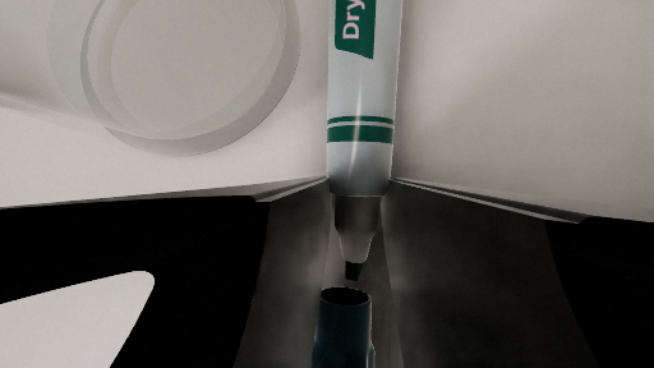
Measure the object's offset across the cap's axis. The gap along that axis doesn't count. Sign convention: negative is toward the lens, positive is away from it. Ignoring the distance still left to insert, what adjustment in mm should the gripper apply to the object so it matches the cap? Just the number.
-3.5
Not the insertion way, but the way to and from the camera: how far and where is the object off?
3.5 mm too far from the camera
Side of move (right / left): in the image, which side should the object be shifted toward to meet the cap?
Left
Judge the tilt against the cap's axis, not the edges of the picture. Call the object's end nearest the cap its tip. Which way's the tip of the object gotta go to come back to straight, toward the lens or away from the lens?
Toward
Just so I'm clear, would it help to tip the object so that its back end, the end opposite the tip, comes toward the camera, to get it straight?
No
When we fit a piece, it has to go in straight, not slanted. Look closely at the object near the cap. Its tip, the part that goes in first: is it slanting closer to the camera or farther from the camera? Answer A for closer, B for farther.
B
